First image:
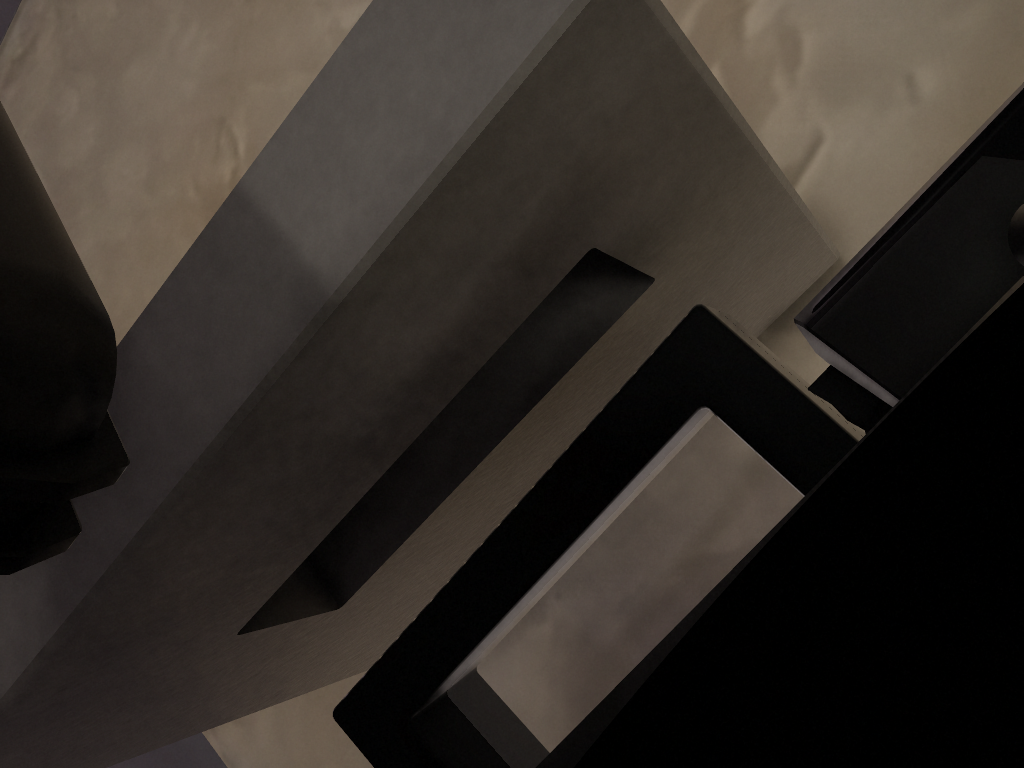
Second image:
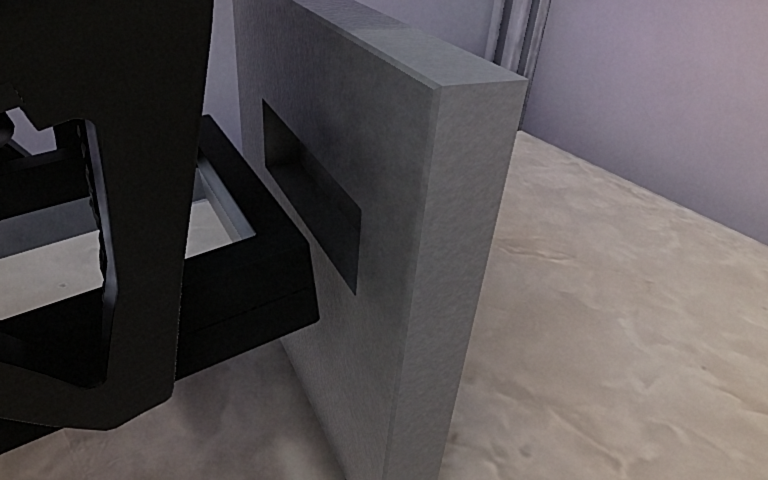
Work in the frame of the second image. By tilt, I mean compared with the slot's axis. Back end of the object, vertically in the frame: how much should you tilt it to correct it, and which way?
8°, up

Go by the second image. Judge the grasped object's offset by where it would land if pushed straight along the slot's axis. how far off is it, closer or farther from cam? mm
closer, 2.9 mm

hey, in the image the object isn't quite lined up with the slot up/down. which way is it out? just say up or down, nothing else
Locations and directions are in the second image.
down

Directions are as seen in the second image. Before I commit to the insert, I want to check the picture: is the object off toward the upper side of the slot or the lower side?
It's off toward the lower side in the picture.

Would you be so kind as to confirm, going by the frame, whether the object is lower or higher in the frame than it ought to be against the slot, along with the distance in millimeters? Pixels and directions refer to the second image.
Lower, 3.3 mm
